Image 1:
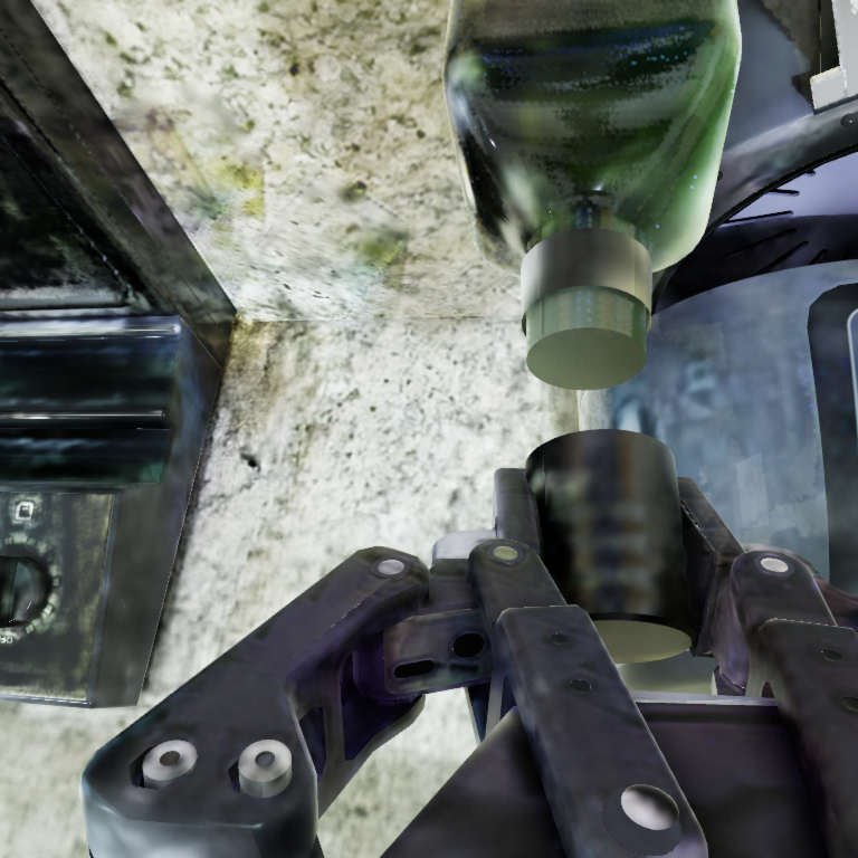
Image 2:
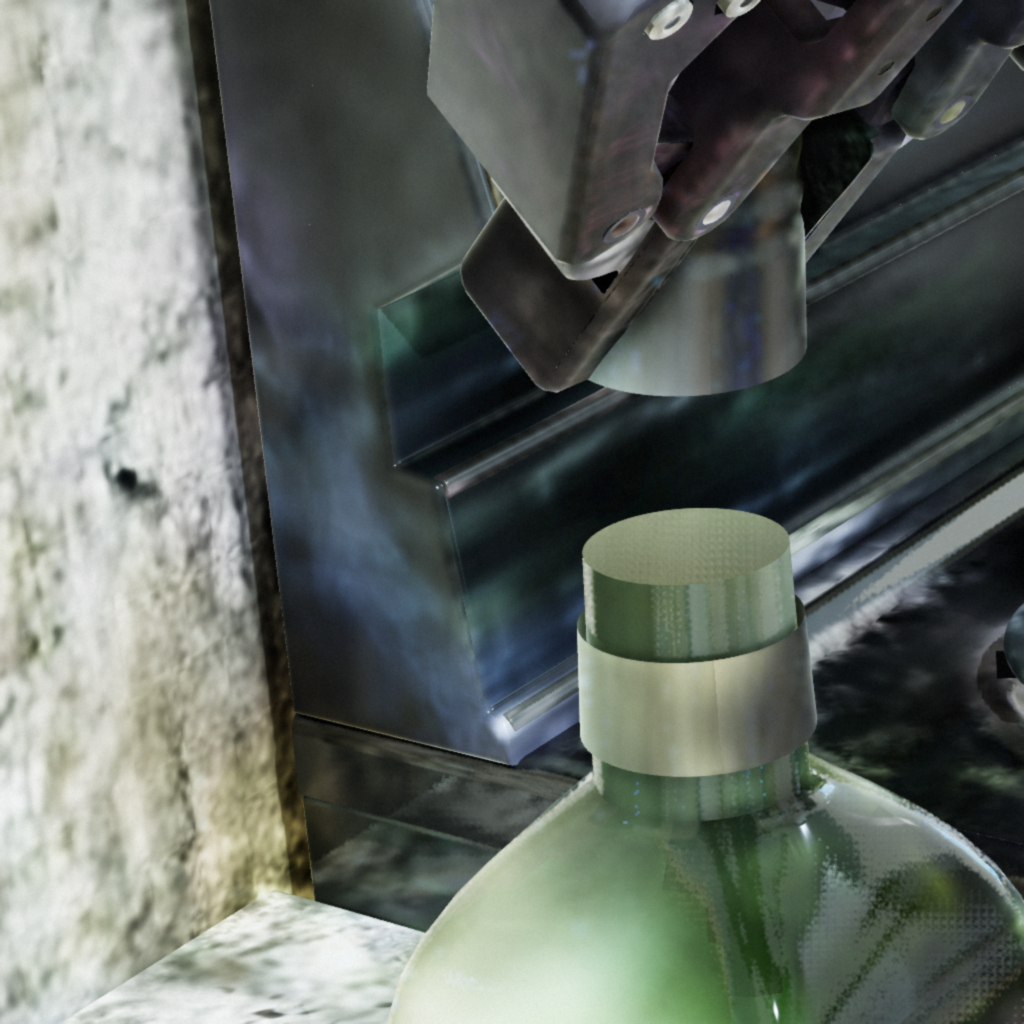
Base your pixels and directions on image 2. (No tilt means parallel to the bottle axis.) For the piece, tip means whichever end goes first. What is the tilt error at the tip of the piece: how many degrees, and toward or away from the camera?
5° away from the camera

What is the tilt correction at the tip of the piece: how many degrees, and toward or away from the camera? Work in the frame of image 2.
5° toward the camera

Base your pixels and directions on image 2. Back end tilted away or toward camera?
toward

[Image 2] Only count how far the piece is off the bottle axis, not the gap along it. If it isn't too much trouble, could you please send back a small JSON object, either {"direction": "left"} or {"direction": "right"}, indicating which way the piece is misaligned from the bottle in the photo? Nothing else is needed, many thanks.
{"direction": "right"}

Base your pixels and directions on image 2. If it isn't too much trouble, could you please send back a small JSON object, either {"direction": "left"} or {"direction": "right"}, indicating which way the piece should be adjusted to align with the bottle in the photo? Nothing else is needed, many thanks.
{"direction": "left"}

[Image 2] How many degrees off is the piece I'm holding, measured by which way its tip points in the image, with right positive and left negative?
-2°

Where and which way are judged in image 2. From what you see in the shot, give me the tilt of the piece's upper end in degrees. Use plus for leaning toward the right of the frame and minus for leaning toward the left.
2°

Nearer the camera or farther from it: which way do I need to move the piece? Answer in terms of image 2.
Farther from it.
